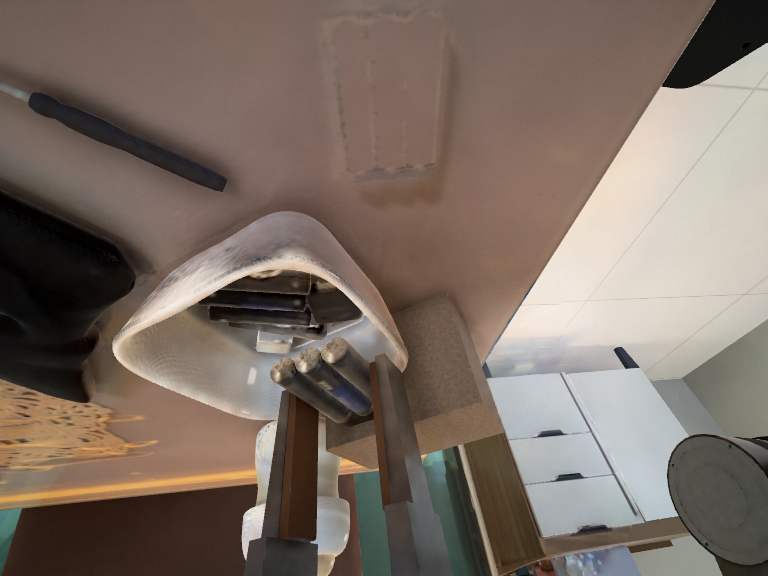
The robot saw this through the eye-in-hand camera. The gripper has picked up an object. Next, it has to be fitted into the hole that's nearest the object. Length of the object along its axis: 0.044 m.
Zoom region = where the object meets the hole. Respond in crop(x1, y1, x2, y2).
crop(260, 280, 480, 500)
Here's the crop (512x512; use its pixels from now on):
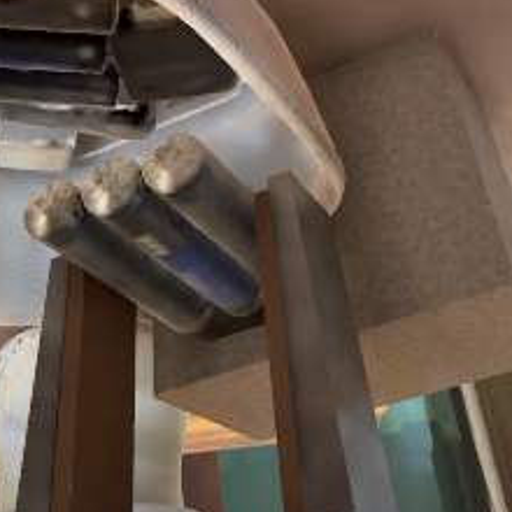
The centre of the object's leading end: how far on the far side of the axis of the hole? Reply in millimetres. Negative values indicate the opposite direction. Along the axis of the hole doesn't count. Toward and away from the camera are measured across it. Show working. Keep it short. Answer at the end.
Leading end at [246, 292], hole at [258, 298]
Gap along the axis ≈ 12.9 mm
Pushed straight in, it lands at [279, 314]
Its miss has a component of 25.8 px nearer to the camera
Scale that way ≈ 4.33 px/mm
Offset = 25.8 / 4.33 = 6.0 mm
=> -6.0
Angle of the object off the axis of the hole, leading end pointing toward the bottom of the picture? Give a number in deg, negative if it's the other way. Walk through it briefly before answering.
Leading end at [246, 292]
30 mm back along its center line: [157, 222]
If it were straight, that would be at [153, 229]
The difference has a component of 8.6 px toward the top of the picture
At about 6.72 px/mm, that's 8.6 / 6.72 = 1.3 mm
Its back end leans asin(1.3 / 30) = 2° that way, so its leading end points toward the bottom of the picture
=> 2
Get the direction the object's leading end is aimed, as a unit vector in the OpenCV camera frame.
[0.43, 0.60, 0.68]
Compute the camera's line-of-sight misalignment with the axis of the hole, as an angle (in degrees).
34°
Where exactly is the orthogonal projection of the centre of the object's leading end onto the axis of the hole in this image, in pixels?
[225, 276]
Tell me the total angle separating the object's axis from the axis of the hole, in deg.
2°
